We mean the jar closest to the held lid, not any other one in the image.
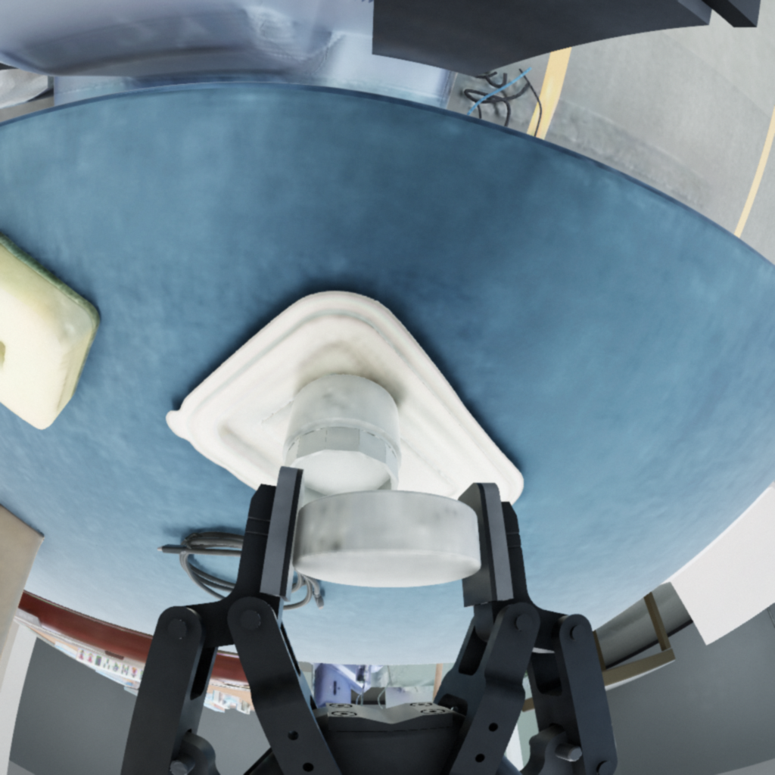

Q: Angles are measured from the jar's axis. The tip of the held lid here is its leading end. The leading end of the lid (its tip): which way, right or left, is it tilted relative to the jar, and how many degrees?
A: Right, 2°
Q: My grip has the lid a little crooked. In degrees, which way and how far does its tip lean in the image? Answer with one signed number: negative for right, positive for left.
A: -2°
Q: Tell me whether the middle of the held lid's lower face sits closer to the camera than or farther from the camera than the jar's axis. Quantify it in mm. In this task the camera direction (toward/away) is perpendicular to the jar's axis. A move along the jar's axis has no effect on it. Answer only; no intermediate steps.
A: 27.0 mm closer
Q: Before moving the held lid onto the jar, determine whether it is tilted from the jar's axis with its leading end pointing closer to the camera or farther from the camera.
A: Closer
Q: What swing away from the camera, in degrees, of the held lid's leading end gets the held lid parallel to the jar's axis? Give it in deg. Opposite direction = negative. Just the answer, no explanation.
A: 14
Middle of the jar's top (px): (340, 488)
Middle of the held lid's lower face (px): (387, 522)
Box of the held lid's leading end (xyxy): [297, 488, 476, 545]
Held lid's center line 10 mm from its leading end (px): (386, 554)
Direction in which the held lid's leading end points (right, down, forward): [0.01, -0.79, 0.61]
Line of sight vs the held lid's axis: 72°
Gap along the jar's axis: 33.0 mm
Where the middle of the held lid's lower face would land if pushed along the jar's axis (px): (383, 444)
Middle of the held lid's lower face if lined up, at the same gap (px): (337, 561)
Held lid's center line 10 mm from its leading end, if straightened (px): (388, 551)
